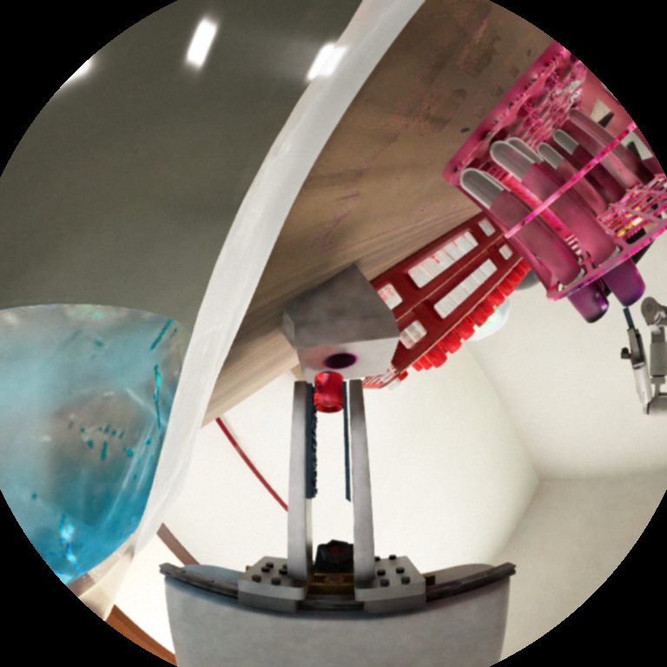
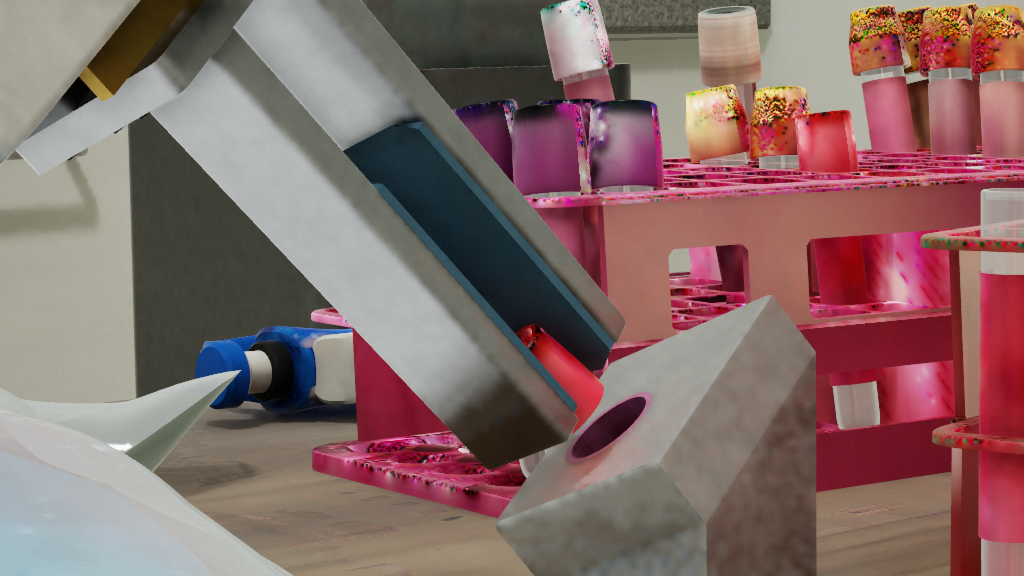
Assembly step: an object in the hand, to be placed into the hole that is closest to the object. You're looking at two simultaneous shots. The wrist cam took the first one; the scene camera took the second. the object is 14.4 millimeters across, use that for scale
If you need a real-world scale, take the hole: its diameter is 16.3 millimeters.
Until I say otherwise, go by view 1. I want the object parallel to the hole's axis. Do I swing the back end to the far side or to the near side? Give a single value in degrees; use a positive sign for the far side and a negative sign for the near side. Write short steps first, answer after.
If it were straight, the object would be seen about 66° from end-on
It's seen about 61° from end-on
Its back end leans 66 - 61 = 5° to the near side, so its leading end points to the far side
Answer: 5

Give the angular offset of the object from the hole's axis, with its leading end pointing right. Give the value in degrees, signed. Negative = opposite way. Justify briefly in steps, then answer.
Leading end at x=329, y=378
10 mm back along its center line: x=329, y=396
If it were straight, that would be at x=331, y=396
The difference has a component of 2.3 px left
At about 2.08 px/mm, that's 2.3 / 2.08 = 1.1 mm
Its back end leans asin(1.1 / 10) = 6° that way, so its leading end points right
Answer: 6

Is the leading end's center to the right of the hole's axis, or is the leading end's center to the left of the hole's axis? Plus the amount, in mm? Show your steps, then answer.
Leading end at x=329, y=378, hole at x=340, y=361
Gap along the axis ≈ 7.4 mm
Pushed straight in, it lands at x=327, y=365
Its miss has a component of 13.4 px left
Scale that way ≈ 1.97 px/mm
Offset = 13.4 / 1.97 = 6.8 mm
Answer: left, 6.8 mm

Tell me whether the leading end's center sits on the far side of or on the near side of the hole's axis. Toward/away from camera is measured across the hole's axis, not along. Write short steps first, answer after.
View 1: leading end at x=329, y=378, hole at x=340, y=361
View 2: leading end at x=575, y=415, hole at x=608, y=427
Let g be the gap along the axis, d the offset away from view 1's camera, and s the offset to the right in view 1
s ≈ -6.8 mm
In view 1 it looks 7.3 mm out along the axis: 0.89 g + 0.46 d + 0.01 s = 7.3
In view 2 it looks -3.2 mm across the axis (right is positive): 0.74 d + 0.67 s = -3.2
Solving: g = 7.3 mm, d = 1.8 mm
Answer: far side
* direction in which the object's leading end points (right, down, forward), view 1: [-0.01, -0.78, 0.63]
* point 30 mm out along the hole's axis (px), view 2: x=505, y=297
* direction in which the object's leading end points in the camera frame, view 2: [0.70, 0.67, 0.25]
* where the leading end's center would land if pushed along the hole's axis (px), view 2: x=600, y=447
